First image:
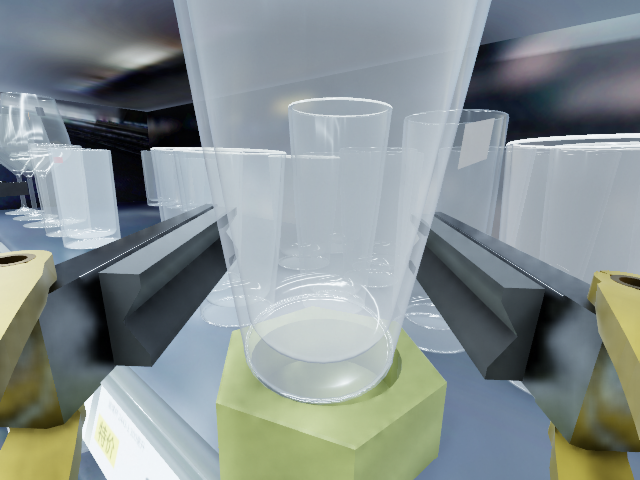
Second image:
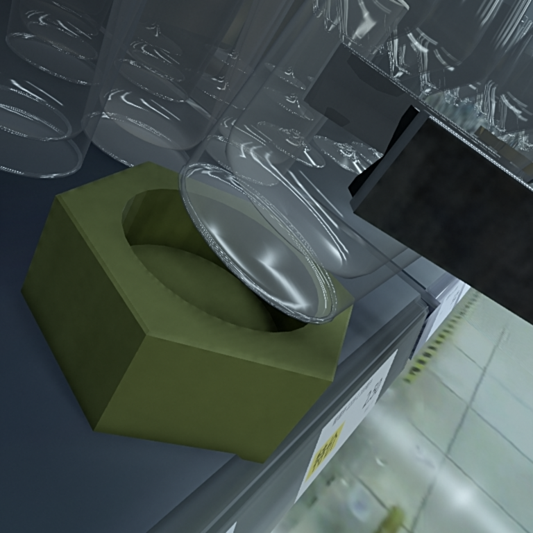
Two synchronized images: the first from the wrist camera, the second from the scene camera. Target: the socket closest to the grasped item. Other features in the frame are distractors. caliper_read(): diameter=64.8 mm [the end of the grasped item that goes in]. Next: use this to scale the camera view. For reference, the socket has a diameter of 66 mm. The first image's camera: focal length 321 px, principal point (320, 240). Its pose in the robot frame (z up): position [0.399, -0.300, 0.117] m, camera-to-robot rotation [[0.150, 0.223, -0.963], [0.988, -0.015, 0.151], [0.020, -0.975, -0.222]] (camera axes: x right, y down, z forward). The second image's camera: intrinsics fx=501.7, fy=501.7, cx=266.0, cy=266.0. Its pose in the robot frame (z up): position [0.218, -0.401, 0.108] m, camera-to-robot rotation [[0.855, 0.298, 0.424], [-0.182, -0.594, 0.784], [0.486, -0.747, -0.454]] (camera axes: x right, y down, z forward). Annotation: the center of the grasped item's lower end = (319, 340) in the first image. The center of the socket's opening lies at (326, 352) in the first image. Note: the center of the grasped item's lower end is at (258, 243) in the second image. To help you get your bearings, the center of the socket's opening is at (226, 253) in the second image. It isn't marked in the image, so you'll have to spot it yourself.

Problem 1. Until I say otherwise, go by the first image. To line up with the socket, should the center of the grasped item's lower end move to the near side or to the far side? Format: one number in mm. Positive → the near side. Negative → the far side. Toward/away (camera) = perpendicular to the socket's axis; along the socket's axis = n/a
-6.1

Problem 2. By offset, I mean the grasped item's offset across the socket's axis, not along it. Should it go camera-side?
No.

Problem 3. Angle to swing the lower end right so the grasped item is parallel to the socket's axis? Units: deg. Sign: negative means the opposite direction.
1

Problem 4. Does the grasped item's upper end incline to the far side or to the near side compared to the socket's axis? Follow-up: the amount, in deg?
14° to the near side

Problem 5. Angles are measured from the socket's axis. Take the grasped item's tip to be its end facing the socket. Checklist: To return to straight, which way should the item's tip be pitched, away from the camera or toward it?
The tip should be pitched 14° toward the camera.
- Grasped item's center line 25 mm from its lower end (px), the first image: (320, 292)
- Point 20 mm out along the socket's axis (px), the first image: (327, 311)
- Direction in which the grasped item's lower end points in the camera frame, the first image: [-0.03, 0.89, 0.45]
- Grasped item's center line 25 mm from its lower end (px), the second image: (319, 184)
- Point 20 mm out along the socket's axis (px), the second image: (258, 200)
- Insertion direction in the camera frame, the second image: [-0.49, 0.75, 0.45]
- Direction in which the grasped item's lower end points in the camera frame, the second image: [-0.68, 0.64, 0.36]
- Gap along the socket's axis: 9.3 mm
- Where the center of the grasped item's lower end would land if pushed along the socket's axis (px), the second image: (244, 266)
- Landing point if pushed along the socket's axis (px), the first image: (318, 360)
